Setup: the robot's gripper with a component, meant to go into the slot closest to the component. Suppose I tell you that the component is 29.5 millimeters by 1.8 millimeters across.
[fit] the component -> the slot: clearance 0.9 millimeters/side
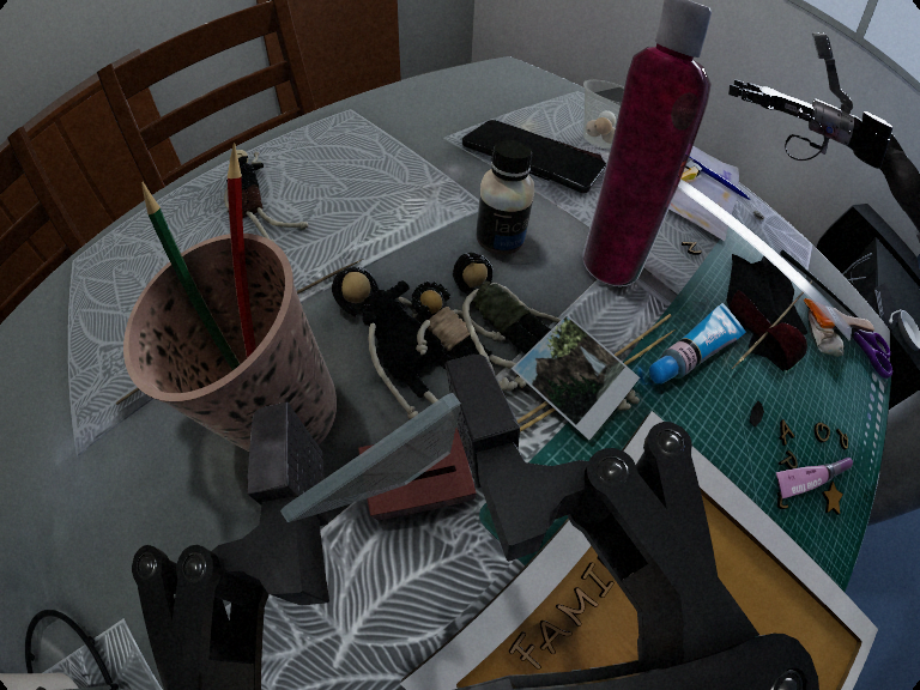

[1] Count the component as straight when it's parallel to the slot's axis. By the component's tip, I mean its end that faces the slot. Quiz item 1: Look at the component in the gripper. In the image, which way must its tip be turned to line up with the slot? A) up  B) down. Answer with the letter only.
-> B
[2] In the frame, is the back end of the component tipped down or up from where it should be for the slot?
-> down
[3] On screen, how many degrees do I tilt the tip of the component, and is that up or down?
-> 13°, down
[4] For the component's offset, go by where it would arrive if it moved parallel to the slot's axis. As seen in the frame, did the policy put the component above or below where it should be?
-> Above
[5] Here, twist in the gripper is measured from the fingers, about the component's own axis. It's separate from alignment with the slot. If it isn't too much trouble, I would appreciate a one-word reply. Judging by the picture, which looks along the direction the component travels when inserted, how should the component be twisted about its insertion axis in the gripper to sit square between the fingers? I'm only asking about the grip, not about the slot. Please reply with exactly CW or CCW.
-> CW
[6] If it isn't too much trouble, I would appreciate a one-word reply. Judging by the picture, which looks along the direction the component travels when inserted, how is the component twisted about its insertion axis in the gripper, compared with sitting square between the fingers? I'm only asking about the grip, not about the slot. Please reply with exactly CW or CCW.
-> CCW
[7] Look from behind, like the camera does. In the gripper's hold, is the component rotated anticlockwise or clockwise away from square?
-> It's rotated anticlockwise by 21 degrees.
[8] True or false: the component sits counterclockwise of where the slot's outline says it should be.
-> True.
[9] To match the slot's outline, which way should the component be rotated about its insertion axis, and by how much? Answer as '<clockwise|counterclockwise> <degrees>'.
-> clockwise 23
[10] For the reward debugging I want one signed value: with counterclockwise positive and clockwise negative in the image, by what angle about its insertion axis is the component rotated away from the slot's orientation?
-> 23°
